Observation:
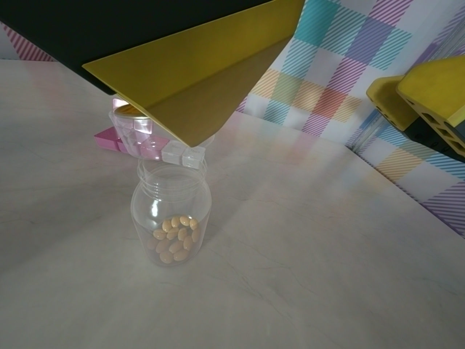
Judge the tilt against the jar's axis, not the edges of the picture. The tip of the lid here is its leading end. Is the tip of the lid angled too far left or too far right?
Too far right
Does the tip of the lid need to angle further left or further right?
Further left
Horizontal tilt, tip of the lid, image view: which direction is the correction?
Left
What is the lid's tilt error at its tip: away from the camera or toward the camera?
The tip is off by 6° toward the camera.
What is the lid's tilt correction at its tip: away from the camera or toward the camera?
The tip needs 6° away from the camera.
